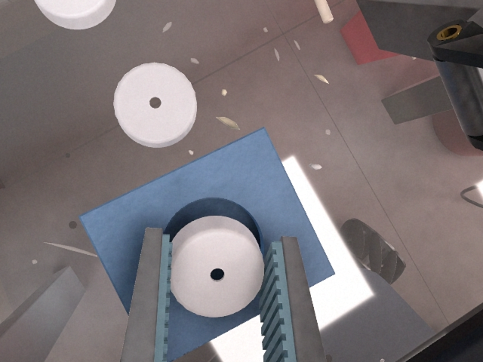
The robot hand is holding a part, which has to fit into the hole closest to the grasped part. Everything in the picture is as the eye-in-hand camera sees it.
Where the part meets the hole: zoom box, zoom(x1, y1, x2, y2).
zoom(130, 120, 350, 340)
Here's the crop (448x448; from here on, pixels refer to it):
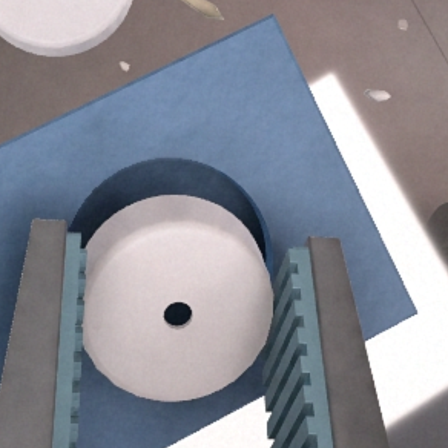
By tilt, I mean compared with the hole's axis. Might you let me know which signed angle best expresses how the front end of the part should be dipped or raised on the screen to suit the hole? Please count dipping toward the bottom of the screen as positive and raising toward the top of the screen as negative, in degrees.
+14°
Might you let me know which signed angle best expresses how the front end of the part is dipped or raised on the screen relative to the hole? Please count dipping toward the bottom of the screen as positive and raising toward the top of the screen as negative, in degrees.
-14°
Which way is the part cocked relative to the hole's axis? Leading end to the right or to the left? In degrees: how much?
Left, 1°
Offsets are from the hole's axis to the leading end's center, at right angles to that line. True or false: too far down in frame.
True
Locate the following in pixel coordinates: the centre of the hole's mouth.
(169, 263)
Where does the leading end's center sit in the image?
(171, 285)
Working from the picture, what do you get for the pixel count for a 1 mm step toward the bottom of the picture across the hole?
6.0
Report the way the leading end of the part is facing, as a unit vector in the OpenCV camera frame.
[-0.14, -0.23, 0.96]
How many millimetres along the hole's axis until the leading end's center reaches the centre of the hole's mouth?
Can't tell exactly when looking along the axis: probably 1 to 19 mm. A side view would help.
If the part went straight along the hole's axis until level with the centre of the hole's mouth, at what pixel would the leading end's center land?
(168, 280)
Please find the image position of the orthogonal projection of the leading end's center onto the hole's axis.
(171, 267)
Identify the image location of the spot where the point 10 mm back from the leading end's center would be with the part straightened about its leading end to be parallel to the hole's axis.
(176, 295)
